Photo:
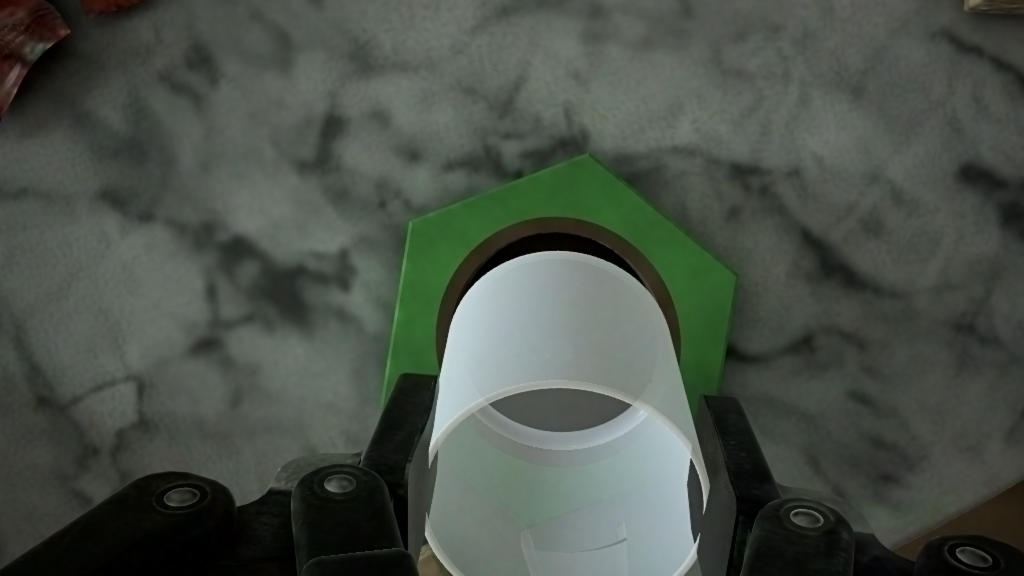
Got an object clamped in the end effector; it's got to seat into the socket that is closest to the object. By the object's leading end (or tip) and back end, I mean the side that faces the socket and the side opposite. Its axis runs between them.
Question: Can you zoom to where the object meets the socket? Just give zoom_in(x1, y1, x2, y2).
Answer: zoom_in(320, 106, 790, 576)
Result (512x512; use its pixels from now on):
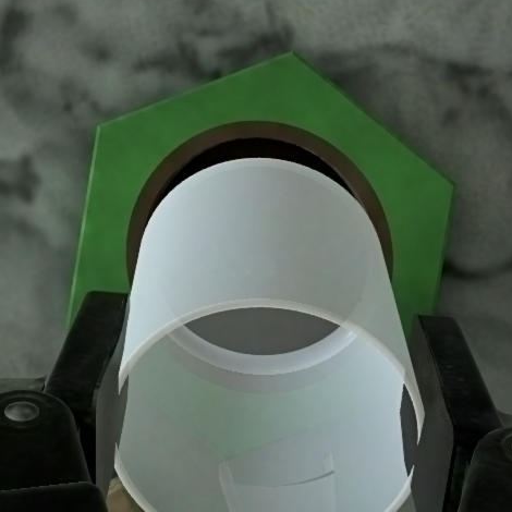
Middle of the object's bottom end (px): (260, 265)
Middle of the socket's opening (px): (258, 257)
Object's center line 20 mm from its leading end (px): (260, 326)
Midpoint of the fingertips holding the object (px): (264, 354)
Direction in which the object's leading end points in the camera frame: [0.04, -0.46, 0.89]
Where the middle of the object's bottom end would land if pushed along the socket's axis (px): (260, 258)
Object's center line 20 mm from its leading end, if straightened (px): (260, 277)
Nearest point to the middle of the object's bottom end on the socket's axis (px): (258, 264)
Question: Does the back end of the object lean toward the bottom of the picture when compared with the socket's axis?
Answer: Yes
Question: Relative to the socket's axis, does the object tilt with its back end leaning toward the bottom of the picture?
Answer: Yes
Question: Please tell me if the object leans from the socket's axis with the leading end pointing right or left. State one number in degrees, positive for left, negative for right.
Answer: 0.2
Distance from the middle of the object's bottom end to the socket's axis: 0.4 mm
